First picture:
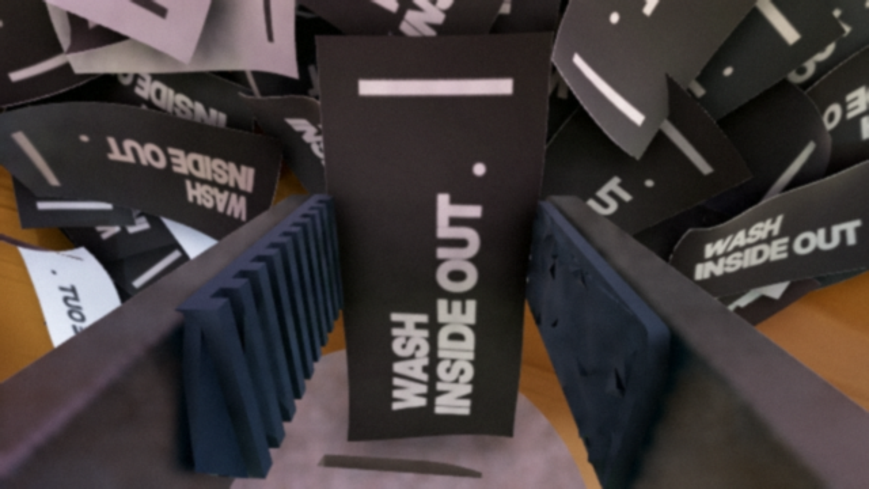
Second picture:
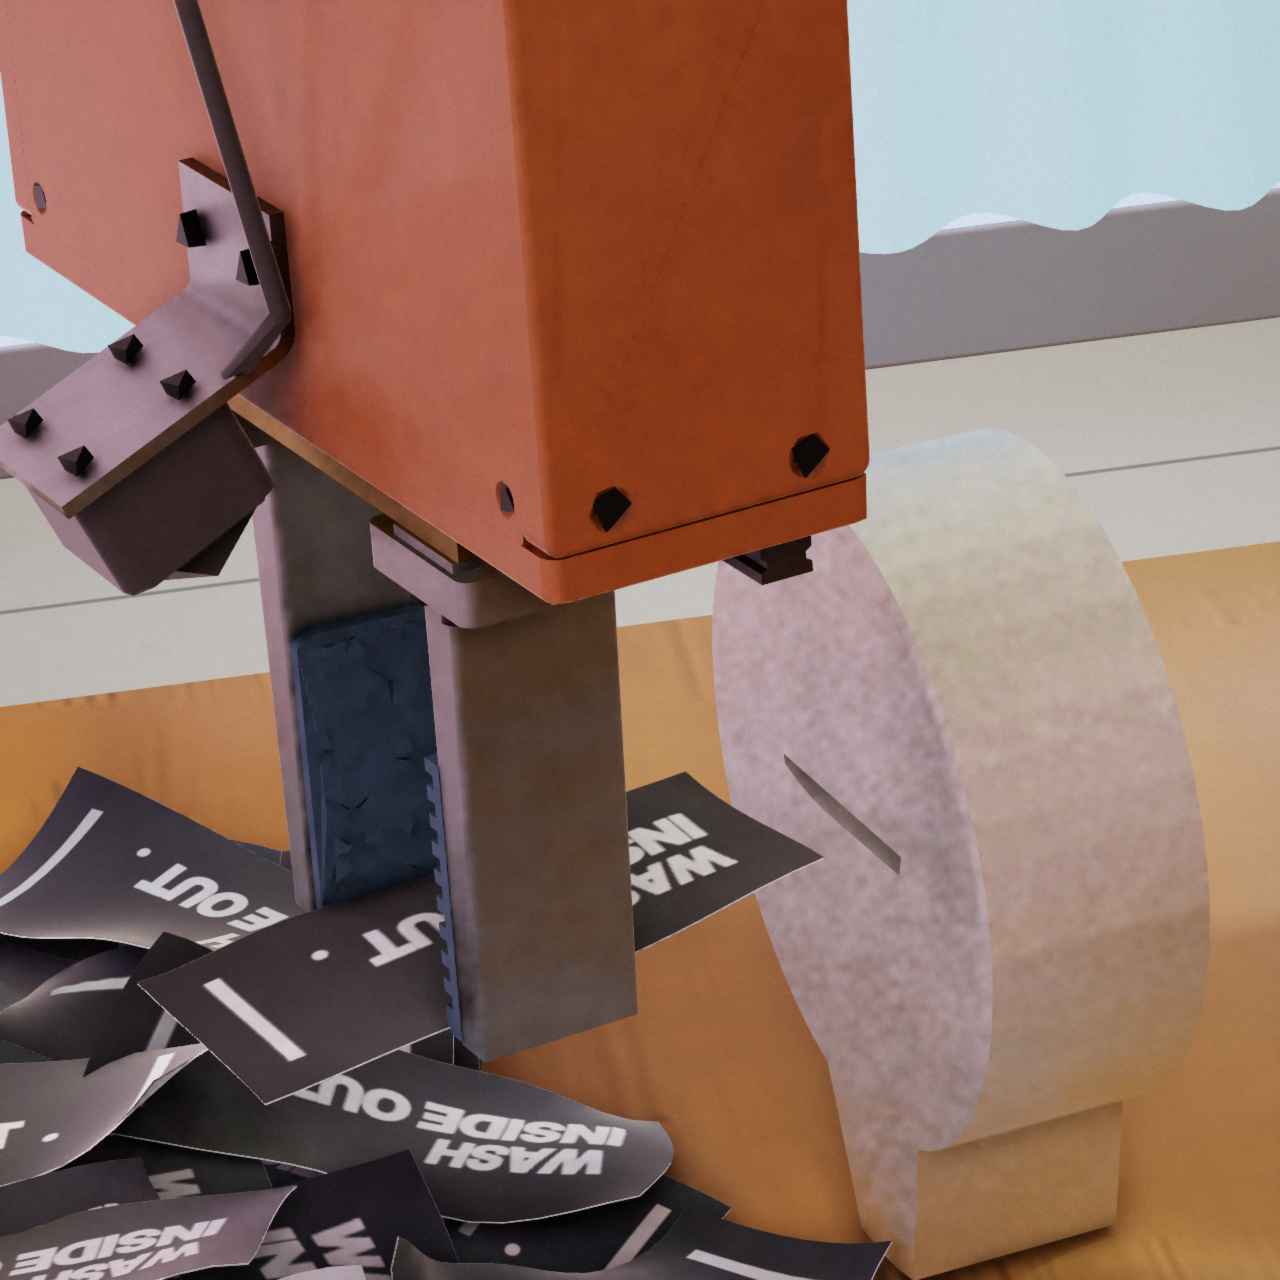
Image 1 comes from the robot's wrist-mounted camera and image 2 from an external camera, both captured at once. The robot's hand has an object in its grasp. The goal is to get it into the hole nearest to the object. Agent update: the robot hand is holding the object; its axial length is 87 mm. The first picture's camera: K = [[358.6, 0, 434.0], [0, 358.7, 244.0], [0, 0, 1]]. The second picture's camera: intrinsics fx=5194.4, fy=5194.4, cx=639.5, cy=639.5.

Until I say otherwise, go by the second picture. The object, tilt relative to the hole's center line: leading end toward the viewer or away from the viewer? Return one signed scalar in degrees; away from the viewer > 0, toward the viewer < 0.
5

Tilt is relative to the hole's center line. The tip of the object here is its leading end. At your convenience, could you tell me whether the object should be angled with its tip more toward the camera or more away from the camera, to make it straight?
Toward

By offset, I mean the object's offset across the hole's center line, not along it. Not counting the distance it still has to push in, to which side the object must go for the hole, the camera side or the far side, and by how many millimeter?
To the camera side, 5.6 mm.

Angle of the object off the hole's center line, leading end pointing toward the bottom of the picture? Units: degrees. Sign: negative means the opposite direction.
-7

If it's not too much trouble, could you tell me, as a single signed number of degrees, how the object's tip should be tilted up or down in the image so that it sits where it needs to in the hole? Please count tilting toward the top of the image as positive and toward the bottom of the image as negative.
-7°

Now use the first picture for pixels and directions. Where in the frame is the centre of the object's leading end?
(430, 438)

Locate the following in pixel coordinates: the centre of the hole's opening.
(401, 465)

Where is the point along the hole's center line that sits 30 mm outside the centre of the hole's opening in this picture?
(415, 372)

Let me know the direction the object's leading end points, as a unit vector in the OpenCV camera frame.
[0.00, 0.95, 0.31]

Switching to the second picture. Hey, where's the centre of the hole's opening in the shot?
(841, 815)

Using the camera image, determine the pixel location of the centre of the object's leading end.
(759, 817)

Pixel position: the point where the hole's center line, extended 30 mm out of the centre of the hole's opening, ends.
(641, 866)

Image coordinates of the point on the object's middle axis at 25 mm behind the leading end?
(603, 880)

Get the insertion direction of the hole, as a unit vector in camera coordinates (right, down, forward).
[0.93, -0.22, 0.30]

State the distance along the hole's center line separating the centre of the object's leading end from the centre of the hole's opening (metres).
0.0099

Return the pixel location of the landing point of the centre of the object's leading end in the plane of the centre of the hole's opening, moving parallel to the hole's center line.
(824, 801)

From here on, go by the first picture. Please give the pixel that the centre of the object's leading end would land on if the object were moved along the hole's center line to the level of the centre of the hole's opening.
(425, 466)
